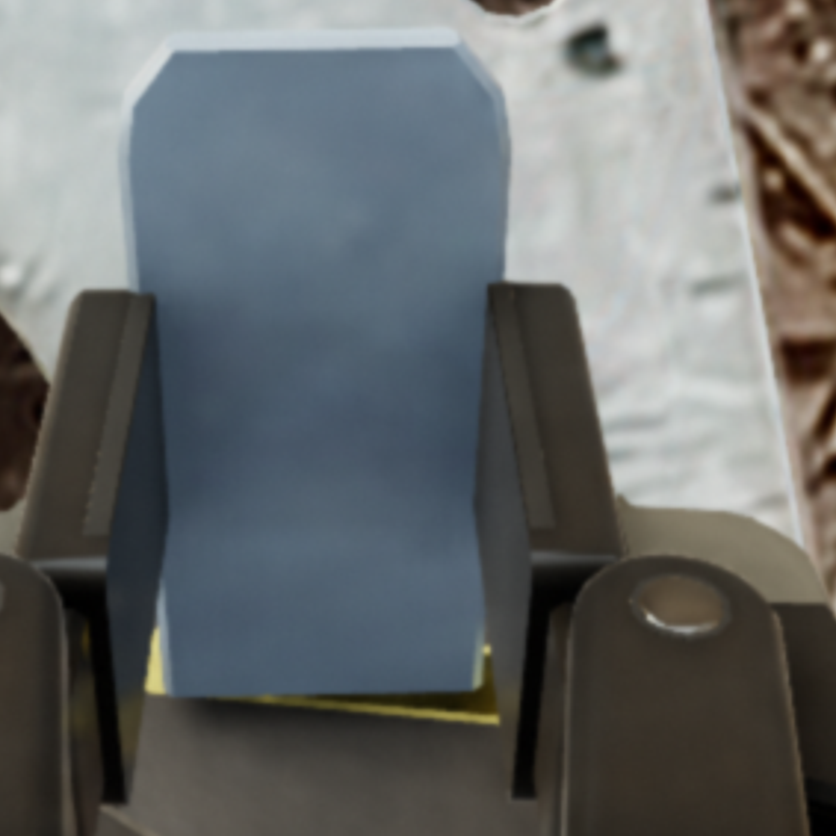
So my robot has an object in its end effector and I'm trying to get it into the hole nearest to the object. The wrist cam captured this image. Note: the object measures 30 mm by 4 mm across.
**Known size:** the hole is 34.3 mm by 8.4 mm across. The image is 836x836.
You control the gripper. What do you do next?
Tilt the object's tail end 2° nearer to the camera, pivoting on its leading end. Turn it 7° clockwise, as seen from its tail end. Shift the object 3.4 mm to the right and 4.5 mm further from the camera. Then push it straight in.
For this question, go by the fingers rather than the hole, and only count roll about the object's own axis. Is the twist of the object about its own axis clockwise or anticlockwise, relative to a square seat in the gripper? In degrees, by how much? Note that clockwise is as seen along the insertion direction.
Anticlockwise, 1°
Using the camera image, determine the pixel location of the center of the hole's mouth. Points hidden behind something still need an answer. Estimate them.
[358, 672]
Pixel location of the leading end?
[322, 679]
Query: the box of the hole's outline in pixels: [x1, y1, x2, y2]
[178, 627, 534, 719]
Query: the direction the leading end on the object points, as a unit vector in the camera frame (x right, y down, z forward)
[0.01, 0.85, 0.53]
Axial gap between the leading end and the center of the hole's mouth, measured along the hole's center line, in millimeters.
3.4 mm
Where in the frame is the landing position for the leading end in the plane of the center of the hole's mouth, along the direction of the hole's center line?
[322, 704]
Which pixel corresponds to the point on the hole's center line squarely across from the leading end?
[359, 647]
